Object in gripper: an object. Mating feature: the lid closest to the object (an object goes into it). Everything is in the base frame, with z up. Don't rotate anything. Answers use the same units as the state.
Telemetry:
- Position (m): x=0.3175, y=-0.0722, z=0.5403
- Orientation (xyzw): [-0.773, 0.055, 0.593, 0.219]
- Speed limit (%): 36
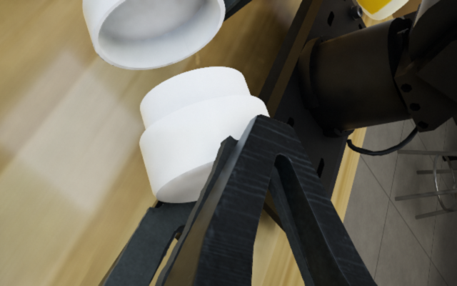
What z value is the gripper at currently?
0.5403 m
